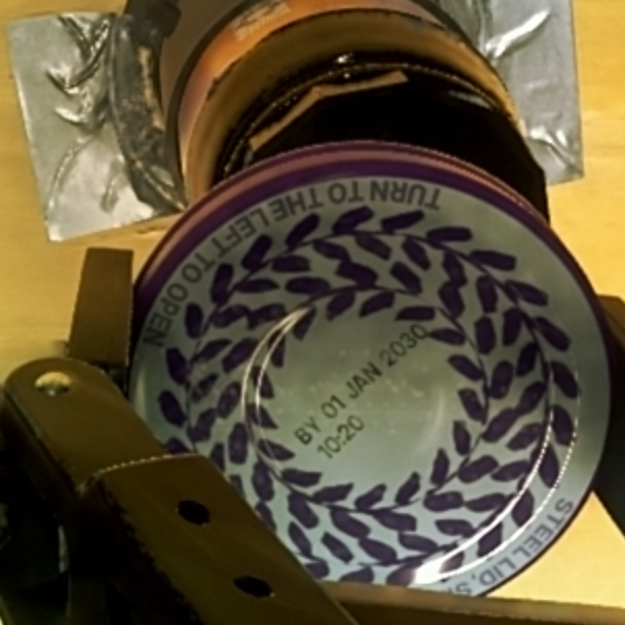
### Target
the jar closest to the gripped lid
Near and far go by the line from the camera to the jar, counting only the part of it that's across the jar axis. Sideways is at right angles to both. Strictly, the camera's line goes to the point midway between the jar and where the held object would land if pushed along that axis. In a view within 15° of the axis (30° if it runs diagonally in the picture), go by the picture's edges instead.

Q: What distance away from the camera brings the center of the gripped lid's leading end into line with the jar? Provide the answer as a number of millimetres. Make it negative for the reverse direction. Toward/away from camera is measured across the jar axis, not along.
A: 7.2
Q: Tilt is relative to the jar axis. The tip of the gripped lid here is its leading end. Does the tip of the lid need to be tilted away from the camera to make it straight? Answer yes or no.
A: no
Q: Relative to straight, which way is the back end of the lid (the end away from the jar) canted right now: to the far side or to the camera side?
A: Camera side
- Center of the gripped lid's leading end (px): [355, 373]
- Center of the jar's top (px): [388, 241]
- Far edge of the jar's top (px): [447, 377]
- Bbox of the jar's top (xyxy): [222, 81, 553, 390]
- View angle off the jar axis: 26°
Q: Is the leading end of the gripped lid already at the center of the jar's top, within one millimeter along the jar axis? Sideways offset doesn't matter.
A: No
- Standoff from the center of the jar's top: 49.0 mm
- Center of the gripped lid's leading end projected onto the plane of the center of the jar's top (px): [305, 234]
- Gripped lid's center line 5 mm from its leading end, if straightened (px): [361, 393]
